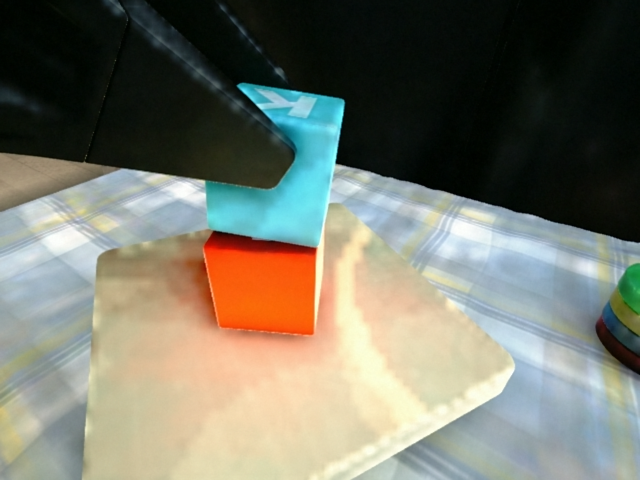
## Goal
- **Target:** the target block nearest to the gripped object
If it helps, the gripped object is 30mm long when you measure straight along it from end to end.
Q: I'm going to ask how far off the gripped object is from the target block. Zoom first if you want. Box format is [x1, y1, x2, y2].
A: [140, 40, 380, 280]
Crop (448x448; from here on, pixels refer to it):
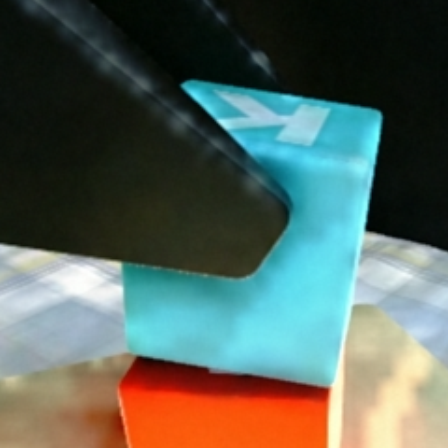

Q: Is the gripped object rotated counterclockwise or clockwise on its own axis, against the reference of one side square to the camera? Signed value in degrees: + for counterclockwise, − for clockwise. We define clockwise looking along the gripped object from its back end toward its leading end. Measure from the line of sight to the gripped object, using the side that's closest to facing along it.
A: -11

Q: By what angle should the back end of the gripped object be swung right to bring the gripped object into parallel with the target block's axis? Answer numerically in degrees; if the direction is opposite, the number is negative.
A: -6

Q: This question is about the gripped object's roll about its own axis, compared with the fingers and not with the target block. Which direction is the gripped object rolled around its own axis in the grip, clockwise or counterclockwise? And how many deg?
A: clockwise, 2°

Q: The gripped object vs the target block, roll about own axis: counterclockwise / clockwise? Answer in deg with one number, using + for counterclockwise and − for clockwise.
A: -1

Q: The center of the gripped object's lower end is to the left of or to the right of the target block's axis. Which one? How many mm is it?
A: right, 1.6 mm

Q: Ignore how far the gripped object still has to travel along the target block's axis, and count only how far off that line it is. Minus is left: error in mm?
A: 1.6 mm

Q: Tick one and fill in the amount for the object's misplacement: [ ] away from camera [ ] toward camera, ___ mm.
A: Away from camera, 2.4 mm

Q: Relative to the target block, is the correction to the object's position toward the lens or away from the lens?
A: Toward the lens

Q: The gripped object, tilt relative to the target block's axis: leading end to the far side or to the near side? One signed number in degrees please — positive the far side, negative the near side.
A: 2
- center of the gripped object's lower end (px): [252, 321]
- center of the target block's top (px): [243, 337]
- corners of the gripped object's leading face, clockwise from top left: [187, 266], [353, 293], [334, 391], [124, 355]
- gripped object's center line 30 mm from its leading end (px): [264, 120]
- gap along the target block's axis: 1.5 mm
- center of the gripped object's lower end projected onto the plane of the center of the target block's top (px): [252, 329]
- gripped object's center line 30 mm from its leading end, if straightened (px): [241, 117]
